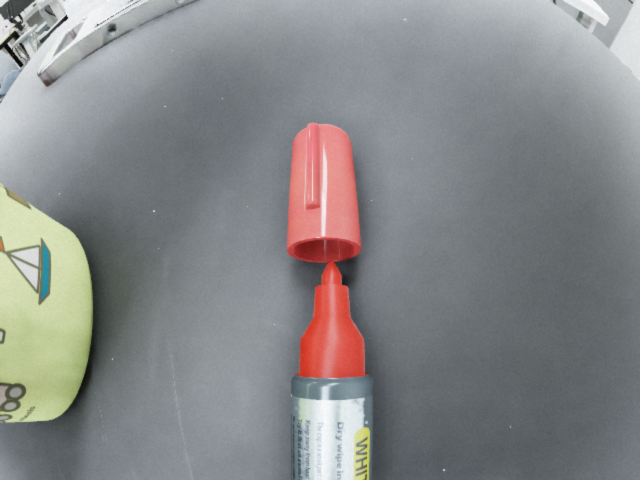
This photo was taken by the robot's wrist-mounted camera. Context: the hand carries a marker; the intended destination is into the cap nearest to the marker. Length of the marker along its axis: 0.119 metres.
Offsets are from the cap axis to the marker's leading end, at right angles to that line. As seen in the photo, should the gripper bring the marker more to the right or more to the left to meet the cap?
It should bring it more to the left.
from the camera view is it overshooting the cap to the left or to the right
to the right
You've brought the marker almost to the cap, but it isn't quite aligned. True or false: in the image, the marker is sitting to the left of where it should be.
False
